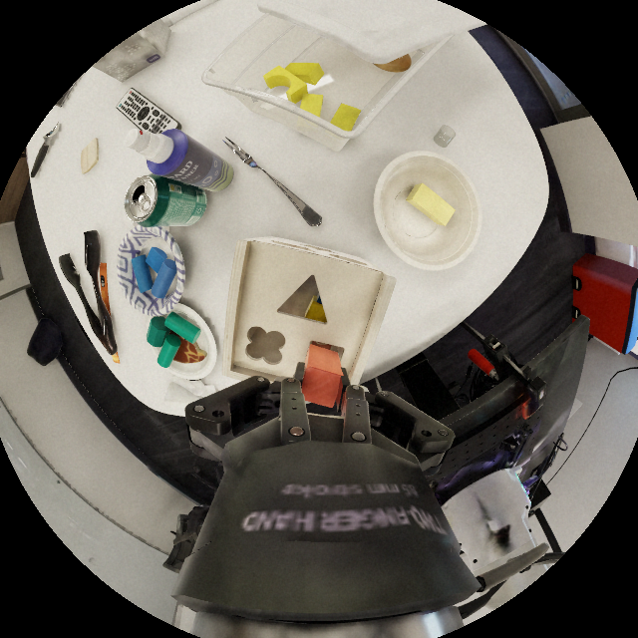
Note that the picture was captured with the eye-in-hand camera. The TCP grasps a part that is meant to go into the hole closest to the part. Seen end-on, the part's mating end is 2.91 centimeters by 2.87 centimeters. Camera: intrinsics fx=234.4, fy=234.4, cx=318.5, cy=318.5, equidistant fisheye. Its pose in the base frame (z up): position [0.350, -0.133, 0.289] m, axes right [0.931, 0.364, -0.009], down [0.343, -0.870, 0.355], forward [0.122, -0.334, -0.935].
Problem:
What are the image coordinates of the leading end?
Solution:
(319, 361)
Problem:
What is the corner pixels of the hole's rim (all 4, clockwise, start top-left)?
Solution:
(310, 340), (345, 348), (335, 376), (302, 369)
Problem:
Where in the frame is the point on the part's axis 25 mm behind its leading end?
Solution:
(320, 370)
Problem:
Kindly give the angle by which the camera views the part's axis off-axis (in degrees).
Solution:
20
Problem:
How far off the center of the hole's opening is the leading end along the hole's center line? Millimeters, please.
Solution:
4 mm
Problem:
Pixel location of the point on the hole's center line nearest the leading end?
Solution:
(323, 361)
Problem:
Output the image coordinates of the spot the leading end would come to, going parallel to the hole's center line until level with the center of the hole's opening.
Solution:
(319, 359)
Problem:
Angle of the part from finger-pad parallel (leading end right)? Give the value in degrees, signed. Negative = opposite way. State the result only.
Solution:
0
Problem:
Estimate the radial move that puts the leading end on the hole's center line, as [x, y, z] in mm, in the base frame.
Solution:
[3.2, 1.4, 0.0]
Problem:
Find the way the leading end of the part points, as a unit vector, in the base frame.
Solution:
[0.06, -0.19, -0.98]
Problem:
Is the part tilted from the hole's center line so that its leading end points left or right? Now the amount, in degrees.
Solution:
1 degree left
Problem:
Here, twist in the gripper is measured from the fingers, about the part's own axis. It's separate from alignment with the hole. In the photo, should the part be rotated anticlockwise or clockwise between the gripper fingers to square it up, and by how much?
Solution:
It should be rotated 10° anticlockwise between the fingers.
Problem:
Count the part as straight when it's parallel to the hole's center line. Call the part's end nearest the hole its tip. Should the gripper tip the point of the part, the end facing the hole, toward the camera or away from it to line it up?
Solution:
Toward the camera
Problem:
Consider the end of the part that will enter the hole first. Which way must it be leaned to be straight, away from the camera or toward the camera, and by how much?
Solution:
Toward the camera, 11°
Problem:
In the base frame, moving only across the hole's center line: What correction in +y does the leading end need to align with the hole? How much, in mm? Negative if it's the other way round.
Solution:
1
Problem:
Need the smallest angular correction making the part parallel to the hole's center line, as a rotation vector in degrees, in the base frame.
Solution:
[11, 3, 0]
